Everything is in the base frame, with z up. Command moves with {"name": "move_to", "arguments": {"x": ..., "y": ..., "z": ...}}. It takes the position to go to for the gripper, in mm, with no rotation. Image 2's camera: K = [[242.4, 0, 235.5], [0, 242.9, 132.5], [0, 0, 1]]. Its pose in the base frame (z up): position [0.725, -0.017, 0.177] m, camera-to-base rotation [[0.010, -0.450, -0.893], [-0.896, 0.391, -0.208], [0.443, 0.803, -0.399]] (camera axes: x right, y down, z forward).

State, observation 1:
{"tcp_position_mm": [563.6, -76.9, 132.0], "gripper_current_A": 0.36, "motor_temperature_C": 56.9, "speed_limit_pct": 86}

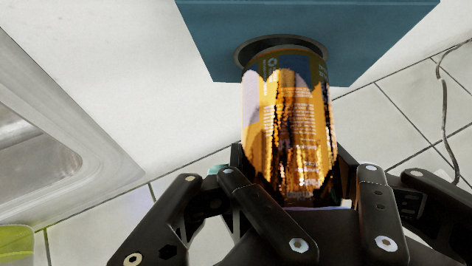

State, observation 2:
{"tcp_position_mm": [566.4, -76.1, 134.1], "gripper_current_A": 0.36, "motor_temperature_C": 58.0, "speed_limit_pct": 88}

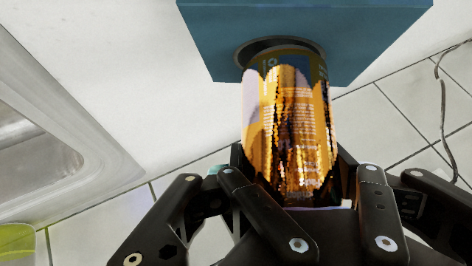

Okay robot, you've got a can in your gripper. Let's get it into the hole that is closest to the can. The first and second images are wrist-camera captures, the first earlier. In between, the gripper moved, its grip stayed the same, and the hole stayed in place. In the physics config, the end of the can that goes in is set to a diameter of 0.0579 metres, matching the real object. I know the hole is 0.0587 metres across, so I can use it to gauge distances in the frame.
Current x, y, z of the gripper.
[566.4, -76.1, 134.1]
